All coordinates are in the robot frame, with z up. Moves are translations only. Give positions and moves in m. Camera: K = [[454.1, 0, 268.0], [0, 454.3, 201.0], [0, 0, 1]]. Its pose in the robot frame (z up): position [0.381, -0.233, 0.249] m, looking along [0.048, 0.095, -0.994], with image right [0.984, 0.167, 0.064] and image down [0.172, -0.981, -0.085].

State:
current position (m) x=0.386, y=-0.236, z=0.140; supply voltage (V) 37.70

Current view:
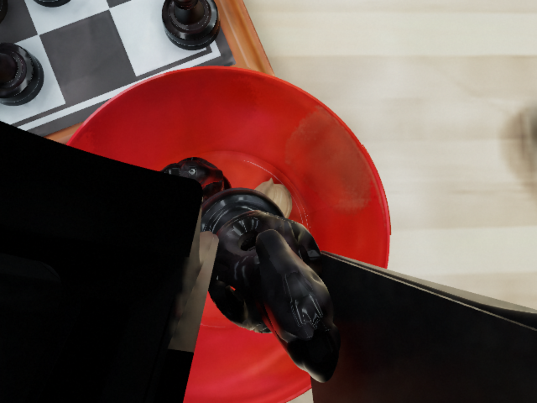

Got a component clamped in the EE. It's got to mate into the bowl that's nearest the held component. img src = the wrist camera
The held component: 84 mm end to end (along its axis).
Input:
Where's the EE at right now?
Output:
x=0.386, y=-0.236, z=0.140
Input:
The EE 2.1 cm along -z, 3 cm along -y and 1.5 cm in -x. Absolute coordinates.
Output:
x=0.371, y=-0.266, z=0.119
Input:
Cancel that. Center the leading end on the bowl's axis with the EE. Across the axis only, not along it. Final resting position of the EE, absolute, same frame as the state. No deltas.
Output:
x=0.377, y=-0.237, z=0.140
